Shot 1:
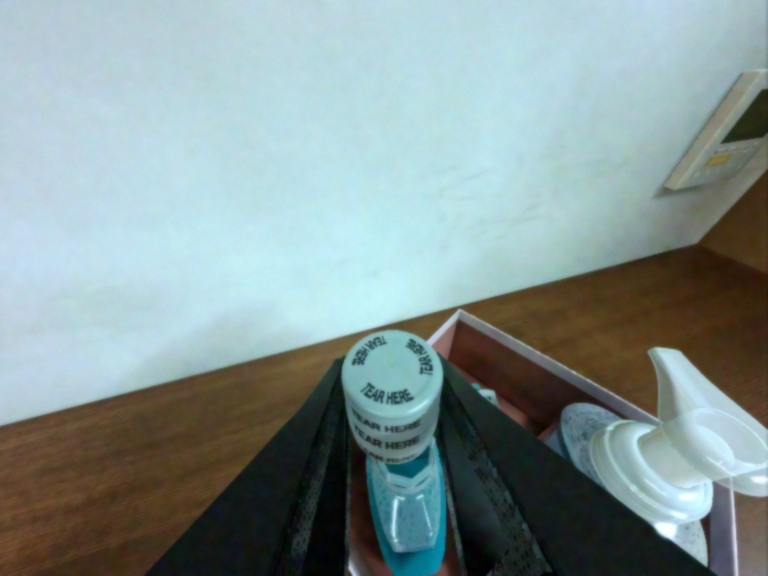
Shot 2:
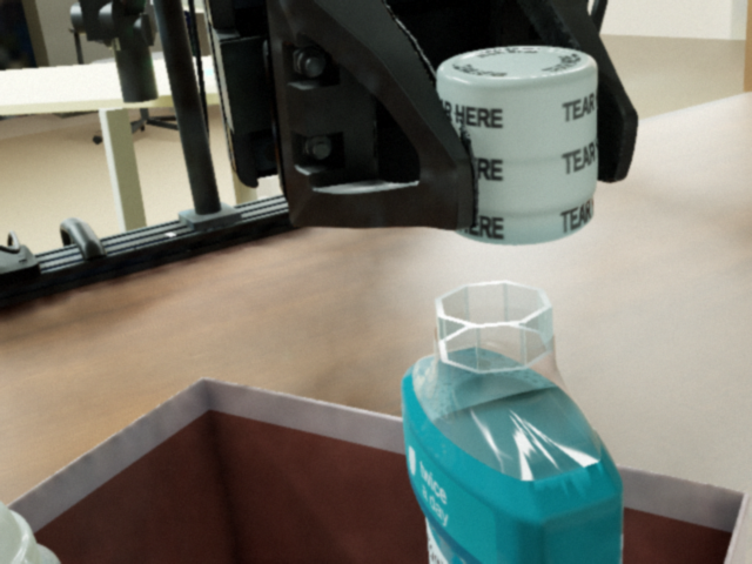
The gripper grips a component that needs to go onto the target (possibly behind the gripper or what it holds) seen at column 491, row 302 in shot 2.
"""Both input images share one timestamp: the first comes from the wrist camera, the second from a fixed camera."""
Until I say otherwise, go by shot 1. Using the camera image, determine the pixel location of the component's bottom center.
[392, 416]

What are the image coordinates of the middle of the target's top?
[405, 445]

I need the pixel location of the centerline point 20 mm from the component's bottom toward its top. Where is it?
[392, 388]

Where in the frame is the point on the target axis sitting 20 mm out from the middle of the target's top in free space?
[406, 427]

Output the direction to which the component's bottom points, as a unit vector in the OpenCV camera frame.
[0.03, 0.80, 0.60]

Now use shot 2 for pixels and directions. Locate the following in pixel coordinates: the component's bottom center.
[516, 216]

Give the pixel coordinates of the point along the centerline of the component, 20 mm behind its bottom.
[515, 124]

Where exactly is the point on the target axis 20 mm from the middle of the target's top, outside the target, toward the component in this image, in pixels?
[487, 216]

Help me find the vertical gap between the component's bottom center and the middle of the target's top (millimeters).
20.2

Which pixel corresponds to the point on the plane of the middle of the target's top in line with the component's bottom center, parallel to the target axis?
[519, 304]

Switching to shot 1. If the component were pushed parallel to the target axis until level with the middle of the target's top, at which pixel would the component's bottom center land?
[393, 435]

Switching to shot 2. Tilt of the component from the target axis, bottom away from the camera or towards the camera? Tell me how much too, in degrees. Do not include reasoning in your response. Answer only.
5 deg away

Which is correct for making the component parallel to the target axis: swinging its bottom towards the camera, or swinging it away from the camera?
towards

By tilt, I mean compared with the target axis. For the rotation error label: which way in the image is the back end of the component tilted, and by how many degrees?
Right, 2°

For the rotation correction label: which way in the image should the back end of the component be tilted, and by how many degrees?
Left, 2°

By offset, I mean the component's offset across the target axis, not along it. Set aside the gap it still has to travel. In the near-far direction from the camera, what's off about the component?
It's too near the camera.

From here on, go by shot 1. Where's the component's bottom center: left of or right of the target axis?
left

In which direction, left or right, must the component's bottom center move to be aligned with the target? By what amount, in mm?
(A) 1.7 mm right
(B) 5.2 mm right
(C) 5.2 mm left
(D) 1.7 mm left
B
